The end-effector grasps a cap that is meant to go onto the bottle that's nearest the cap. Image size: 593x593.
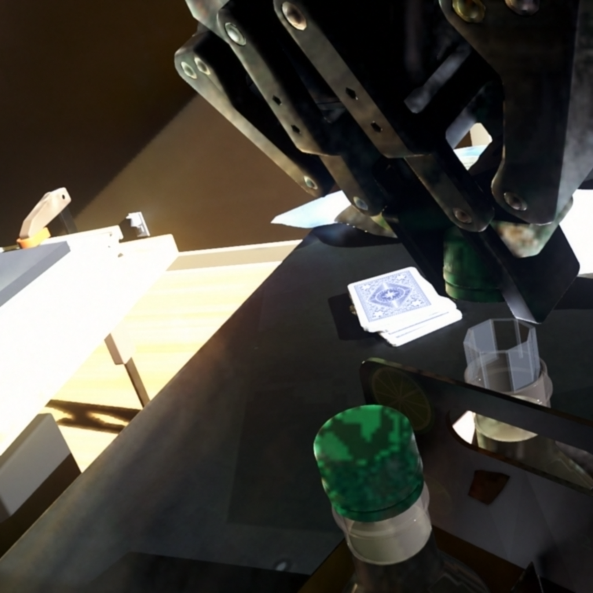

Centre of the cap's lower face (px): (491, 289)
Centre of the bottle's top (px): (499, 335)
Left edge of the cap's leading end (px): (446, 290)
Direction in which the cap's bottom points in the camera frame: [0.11, 0.95, 0.29]
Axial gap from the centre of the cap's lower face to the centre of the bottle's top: 15.3 mm
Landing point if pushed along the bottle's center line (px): (498, 334)

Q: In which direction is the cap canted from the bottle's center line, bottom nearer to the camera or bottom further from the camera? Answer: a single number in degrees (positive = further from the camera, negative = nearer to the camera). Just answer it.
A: -9

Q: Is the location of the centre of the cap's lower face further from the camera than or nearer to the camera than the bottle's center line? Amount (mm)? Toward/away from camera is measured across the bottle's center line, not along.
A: Further, 0.2 mm

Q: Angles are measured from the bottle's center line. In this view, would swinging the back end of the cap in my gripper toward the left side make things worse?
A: No

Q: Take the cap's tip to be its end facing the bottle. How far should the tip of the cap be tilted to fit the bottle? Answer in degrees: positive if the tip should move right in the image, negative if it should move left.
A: +7°
